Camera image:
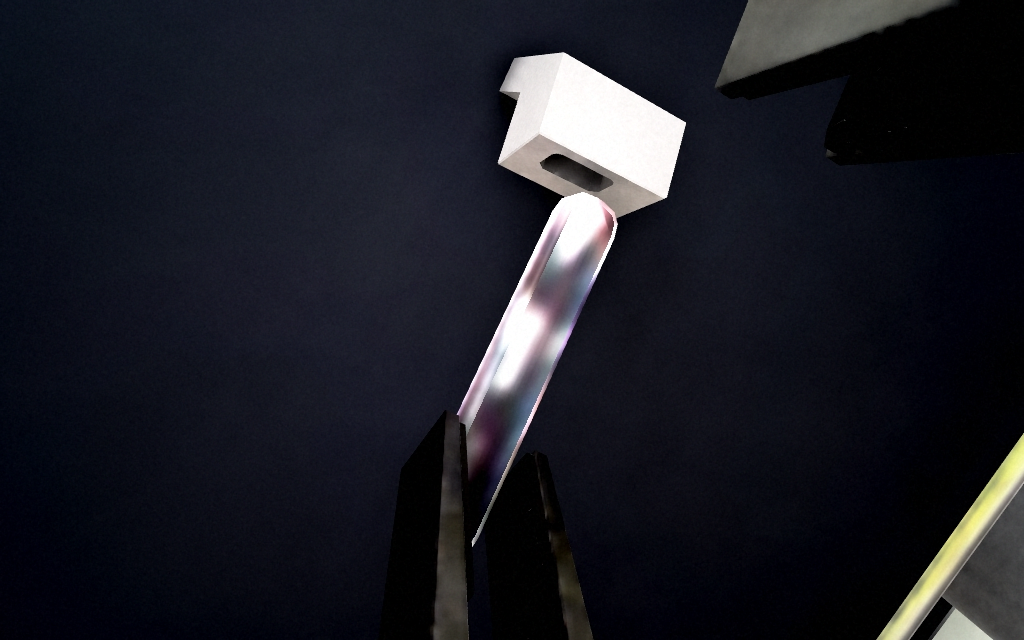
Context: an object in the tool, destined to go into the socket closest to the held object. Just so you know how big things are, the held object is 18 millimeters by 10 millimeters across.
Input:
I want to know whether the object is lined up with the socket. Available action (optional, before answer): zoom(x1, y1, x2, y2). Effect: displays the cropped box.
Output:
zoom(360, 140, 780, 560)
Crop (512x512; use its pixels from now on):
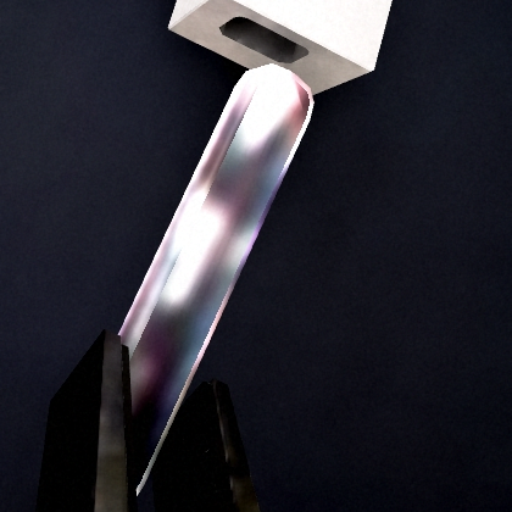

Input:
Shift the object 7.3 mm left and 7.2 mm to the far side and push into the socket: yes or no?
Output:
No. Swing the object's rear end 8.5° right and 4.2° to the near side, pivoting on its leading end. Then make that move, and push it straight in.
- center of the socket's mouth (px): [263, 41]
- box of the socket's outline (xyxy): [219, 17, 308, 63]
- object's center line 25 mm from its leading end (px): [241, 169]
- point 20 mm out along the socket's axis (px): [241, 115]
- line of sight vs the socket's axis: 64.5°
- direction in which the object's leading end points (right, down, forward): [0.42, -0.90, 0.14]
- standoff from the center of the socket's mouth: 9.8 mm
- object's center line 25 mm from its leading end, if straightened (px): [257, 173]
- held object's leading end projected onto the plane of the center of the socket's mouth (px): [296, 36]
